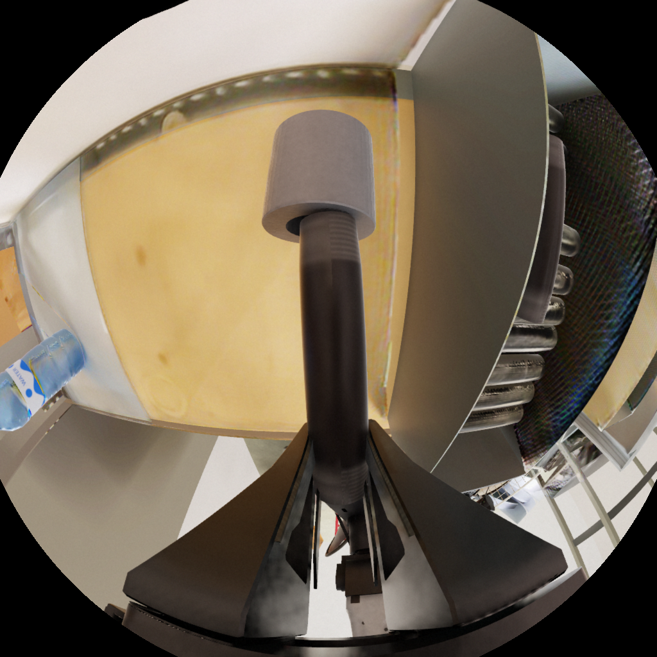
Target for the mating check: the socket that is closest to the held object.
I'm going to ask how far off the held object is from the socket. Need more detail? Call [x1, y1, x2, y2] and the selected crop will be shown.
[160, 130, 500, 470]
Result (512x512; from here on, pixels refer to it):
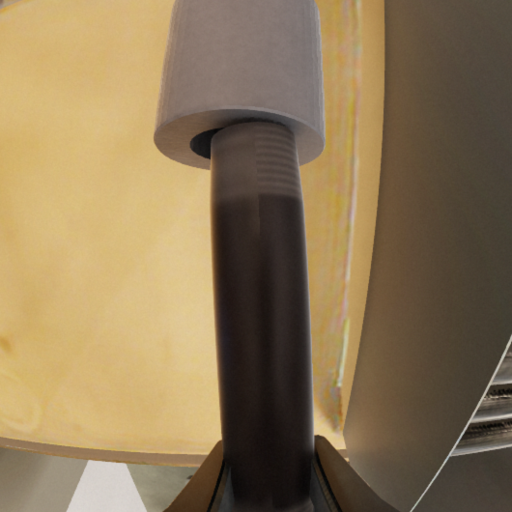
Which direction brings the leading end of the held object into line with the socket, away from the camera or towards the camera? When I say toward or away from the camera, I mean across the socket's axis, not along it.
away
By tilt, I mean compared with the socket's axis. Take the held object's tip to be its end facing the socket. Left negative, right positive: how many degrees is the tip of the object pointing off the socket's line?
-4.4°
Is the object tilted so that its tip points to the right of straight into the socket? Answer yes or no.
no
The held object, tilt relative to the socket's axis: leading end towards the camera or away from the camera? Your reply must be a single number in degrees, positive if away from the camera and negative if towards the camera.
+1.7
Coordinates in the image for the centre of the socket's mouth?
(239, 147)
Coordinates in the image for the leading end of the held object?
(253, 140)
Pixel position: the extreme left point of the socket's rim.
(189, 146)
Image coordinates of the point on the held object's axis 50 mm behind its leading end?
(264, 361)
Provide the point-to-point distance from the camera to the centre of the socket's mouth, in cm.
9.7 cm
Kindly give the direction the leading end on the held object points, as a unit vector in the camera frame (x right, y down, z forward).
[-0.05, -1.00, 0.01]
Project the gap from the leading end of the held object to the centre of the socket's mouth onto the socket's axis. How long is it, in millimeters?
2 mm
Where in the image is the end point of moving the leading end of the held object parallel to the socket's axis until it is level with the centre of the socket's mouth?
(253, 134)
